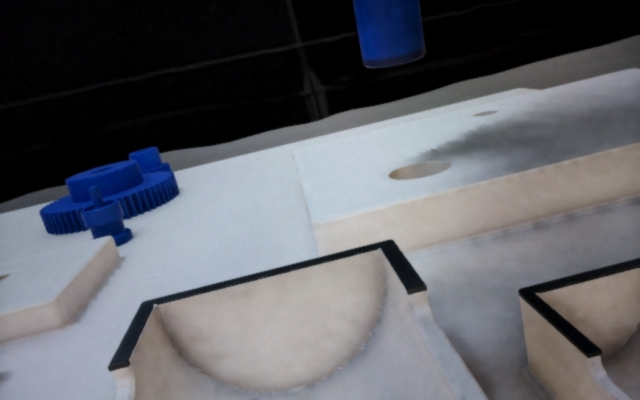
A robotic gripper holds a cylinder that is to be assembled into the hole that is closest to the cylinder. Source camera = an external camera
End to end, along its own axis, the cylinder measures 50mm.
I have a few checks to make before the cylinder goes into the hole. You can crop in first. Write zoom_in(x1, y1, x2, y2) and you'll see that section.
zoom_in(270, 0, 520, 250)
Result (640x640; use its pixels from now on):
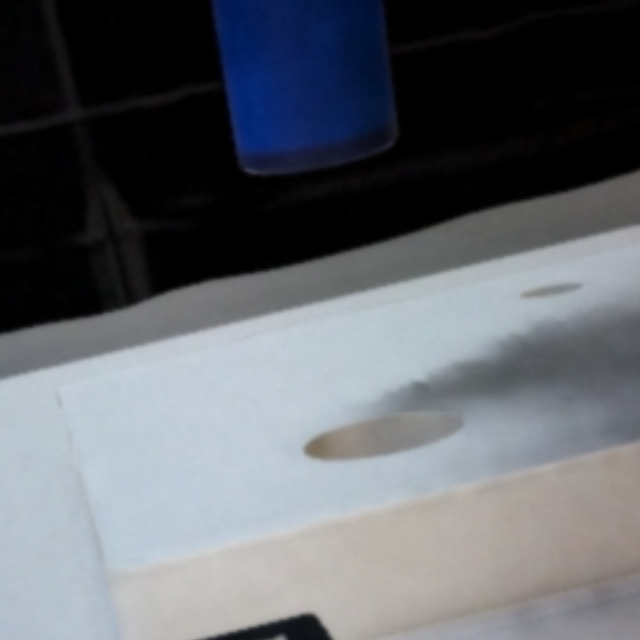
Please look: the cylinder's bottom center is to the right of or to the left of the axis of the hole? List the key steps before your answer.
Bottom at (318, 154), hole at (382, 434)
Gap along the axis ≈ 29.6 mm
Pushed straight in, it lands at (369, 431)
Its miss has a component of 12.2 px to the left
Scale that way ≈ 9.52 px/mm
Offset = 12.2 / 9.52 = 1.3 mm
=> left
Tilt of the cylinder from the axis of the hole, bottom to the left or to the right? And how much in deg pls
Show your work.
Bottom at (318, 154)
10 mm back along its center line: (303, 53)
If it were straight, that would be at (300, 53)
The difference has a component of 3.6 px to the right
At about 10.23 px/mm, that's 3.6 / 10.23 = 0.4 mm
Its back end leans asin(0.4 / 10) = 2° that way, so its bottom points to the left
=> 2° left
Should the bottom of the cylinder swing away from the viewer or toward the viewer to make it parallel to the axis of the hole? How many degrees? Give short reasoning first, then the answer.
If it were straight, the cylinder would be seen about 88° from end-on
It's seen about 80° from end-on
Its back end leans 88 - 80 = 8° toward the viewer, so its bottom points away from the viewer
=> 8° toward
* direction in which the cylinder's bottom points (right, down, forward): [0.20, 0.90, 0.39]
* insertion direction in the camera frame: [0.22, 0.94, 0.26]
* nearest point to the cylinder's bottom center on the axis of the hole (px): (331, 152)
